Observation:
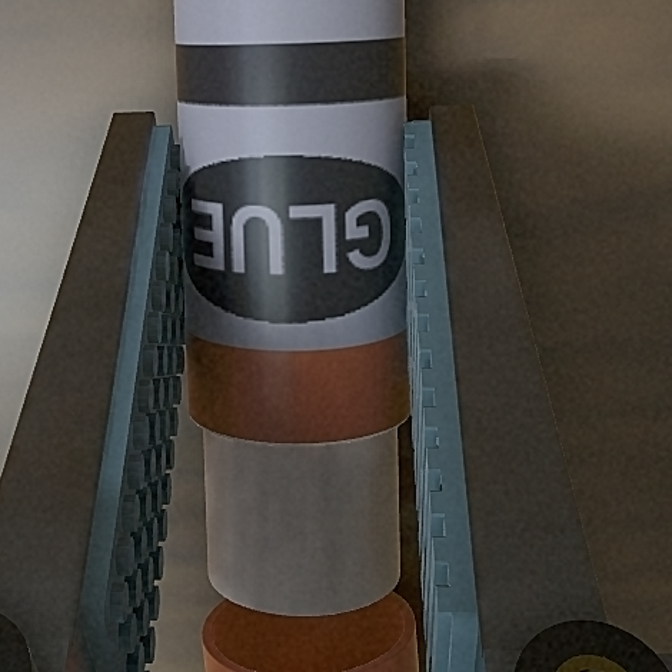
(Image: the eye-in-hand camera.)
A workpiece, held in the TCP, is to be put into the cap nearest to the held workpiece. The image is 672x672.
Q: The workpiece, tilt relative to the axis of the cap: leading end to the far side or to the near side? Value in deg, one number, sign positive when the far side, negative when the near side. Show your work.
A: If it were straight, the workpiece would be seen about 64° from end-on
It's seen about 65° from end-on
Its back end leans 65 - 64 = 1° to the far side, so its leading end points to the near side
So: -1

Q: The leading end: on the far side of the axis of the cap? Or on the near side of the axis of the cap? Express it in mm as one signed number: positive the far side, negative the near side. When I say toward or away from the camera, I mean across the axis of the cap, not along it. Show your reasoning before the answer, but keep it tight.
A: Leading end at (303, 570), cap at (307, 623)
Gap along the axis ≈ 8.0 mm
Pushed straight in, it lands at (309, 634)
Its miss has a component of 10.7 px to the near side
Scale that way ≈ 4.19 px/mm
Offset = 10.7 / 4.19 = 2.6 mm
So: -2.6

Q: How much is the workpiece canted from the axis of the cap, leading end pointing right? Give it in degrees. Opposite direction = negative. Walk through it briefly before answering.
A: Leading end at (303, 570)
50 mm back along its center line: (292, 154)
If it were straight, that would be at (265, 157)
The difference has a component of 27.2 px right
At about 8.67 px/mm, that's 27.2 / 8.67 = 3.1 mm
Its back end leans asin(3.1 / 50) = 4° that way, so its leading end points left
So: -4

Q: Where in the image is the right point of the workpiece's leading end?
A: (399, 568)

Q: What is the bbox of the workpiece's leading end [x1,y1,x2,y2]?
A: [208, 530, 400, 616]

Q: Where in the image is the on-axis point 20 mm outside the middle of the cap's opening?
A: (293, 465)

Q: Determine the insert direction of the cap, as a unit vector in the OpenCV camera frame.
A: [0.10, 0.99, 0.10]

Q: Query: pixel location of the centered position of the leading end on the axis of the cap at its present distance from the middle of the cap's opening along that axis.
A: (301, 561)
